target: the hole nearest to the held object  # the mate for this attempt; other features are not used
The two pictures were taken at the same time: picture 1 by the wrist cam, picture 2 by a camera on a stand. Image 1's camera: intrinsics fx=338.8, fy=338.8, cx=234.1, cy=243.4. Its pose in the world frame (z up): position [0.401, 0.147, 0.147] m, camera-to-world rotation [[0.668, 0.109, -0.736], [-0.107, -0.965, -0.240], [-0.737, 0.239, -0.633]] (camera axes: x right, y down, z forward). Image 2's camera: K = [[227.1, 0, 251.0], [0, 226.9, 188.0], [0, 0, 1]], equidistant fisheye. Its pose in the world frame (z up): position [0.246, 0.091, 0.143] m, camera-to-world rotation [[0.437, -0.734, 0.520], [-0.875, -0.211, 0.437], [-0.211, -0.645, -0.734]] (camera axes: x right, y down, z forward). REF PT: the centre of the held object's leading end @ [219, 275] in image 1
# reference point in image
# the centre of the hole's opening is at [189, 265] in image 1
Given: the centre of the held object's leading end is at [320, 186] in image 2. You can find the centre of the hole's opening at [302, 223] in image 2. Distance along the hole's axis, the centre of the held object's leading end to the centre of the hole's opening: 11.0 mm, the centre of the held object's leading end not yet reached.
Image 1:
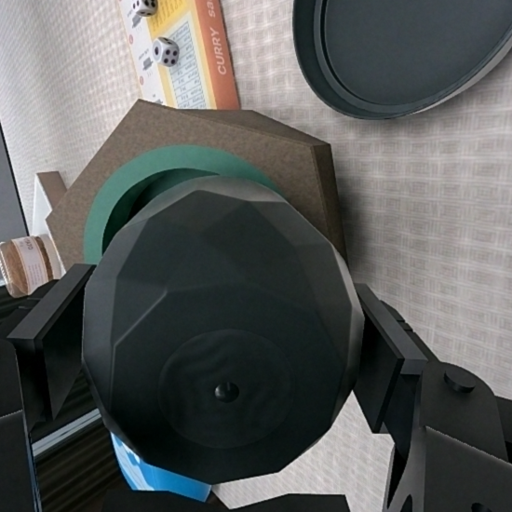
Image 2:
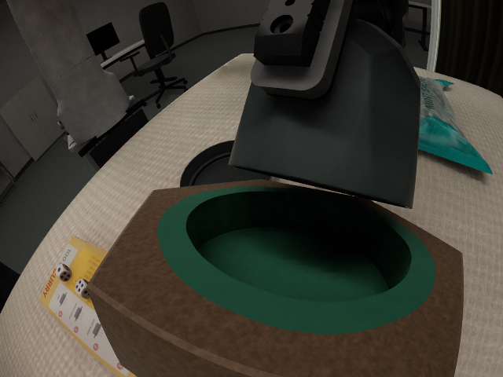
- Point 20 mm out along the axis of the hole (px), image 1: [173, 282]
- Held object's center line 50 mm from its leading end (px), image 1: [224, 347]
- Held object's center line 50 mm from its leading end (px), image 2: [340, 74]
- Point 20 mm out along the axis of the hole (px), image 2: [312, 167]
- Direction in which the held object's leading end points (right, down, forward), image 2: [-0.22, 0.97, 0.06]
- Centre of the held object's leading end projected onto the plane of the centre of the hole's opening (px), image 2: [315, 212]
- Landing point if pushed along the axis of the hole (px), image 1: [225, 266]

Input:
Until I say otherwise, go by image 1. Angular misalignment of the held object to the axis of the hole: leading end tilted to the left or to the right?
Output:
Left

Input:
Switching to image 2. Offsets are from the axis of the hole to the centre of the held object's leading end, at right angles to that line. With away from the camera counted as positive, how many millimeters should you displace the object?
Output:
-14.8 mm

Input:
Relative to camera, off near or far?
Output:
Far
